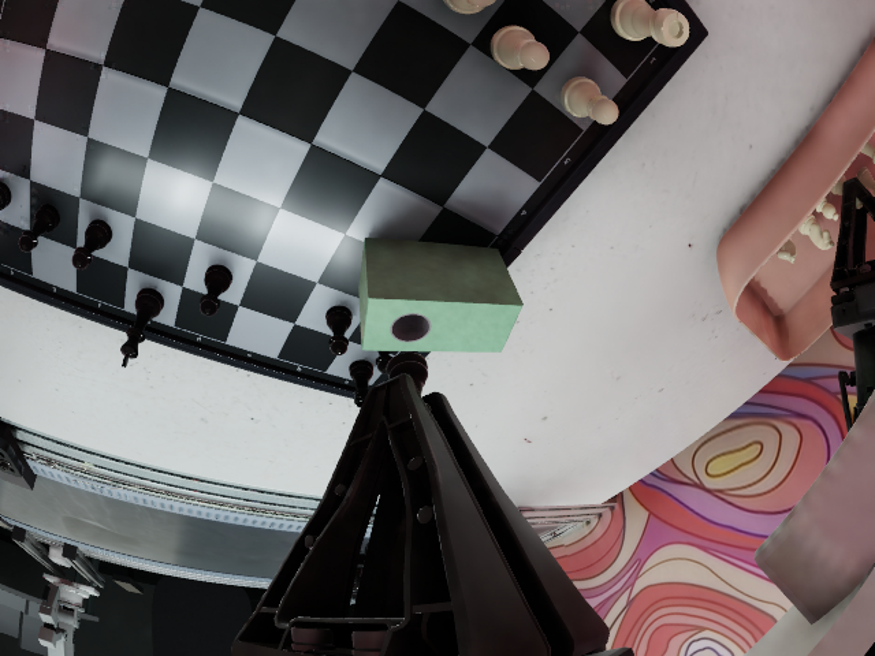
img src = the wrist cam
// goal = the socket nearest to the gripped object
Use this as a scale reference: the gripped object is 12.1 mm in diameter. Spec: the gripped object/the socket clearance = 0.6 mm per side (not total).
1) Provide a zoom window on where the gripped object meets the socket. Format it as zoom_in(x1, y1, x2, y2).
zoom_in(300, 230, 470, 400)
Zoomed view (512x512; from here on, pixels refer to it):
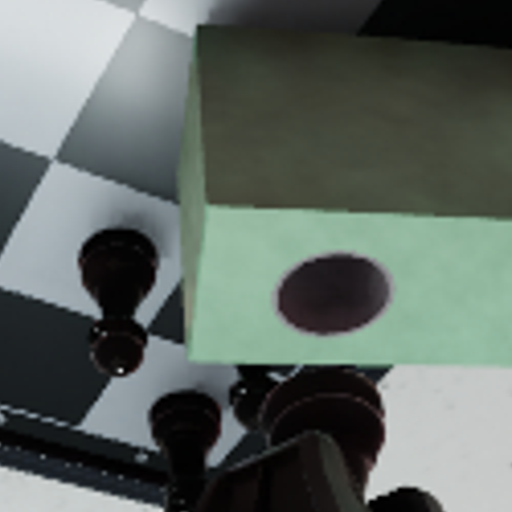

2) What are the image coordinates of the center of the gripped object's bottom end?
(320, 407)

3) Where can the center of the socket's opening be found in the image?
(333, 295)

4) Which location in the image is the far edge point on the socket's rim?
(339, 333)

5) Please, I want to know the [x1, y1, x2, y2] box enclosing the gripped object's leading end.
[259, 365, 381, 446]

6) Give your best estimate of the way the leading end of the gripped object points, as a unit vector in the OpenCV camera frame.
[-0.19, -0.69, 0.70]

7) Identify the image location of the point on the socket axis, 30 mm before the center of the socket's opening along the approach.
(369, 505)

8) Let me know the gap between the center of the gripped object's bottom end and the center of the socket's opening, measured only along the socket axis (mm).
24.0 mm

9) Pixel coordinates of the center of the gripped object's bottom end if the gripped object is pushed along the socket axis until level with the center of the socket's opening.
(296, 241)

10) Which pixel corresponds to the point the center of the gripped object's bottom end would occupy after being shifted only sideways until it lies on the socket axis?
(361, 458)

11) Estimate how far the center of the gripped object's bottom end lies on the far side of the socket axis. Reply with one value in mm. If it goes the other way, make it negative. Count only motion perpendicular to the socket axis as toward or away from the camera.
-9.6
